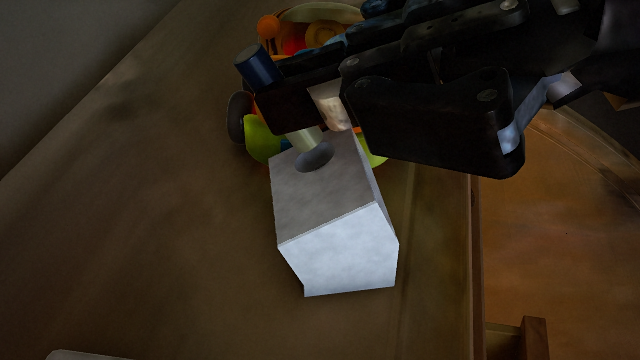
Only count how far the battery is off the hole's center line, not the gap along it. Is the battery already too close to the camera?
No
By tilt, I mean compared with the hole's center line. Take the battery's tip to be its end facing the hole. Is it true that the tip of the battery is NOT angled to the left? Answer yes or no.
yes
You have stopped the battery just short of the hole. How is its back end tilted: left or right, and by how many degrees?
Left, 4.8°
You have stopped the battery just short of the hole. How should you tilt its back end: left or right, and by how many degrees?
Right, 4.8°
